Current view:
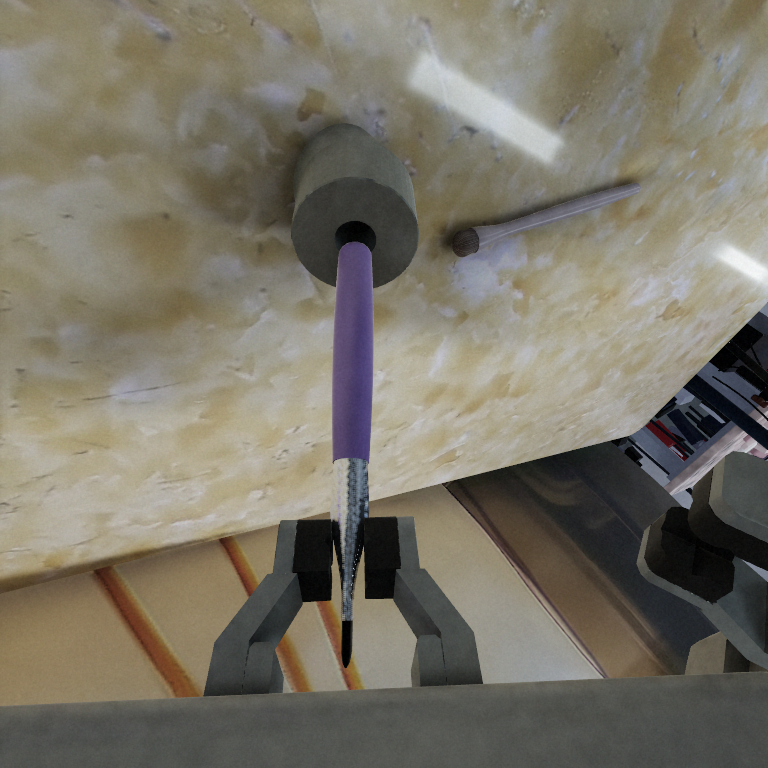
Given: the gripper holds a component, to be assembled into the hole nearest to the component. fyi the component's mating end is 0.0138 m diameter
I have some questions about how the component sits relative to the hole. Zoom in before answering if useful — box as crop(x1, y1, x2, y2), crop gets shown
crop(220, 170, 440, 390)
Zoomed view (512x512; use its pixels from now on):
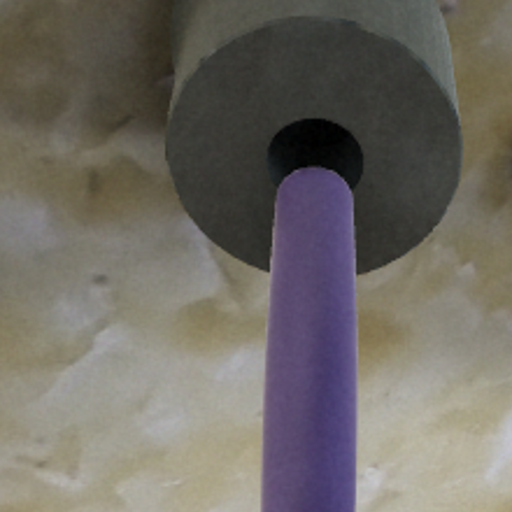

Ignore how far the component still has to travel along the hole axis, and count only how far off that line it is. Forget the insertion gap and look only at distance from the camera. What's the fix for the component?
Move it away from the camera.

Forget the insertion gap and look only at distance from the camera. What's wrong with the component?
Too close to the camera.

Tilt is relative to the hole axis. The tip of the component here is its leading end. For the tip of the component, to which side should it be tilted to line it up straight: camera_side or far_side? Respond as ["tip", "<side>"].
["tip", "far_side"]

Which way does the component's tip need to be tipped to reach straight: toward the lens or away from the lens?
Away from the lens, by 16°.
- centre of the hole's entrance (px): (315, 163)
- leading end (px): (315, 178)
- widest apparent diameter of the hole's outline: 98 px
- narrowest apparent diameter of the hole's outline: 86 px
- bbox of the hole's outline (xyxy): [266, 118, 363, 204]
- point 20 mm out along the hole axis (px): (313, 229)
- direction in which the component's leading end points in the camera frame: [-0.01, -0.91, 0.42]
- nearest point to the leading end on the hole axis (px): (314, 201)
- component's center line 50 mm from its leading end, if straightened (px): (309, 382)
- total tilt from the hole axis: 16°
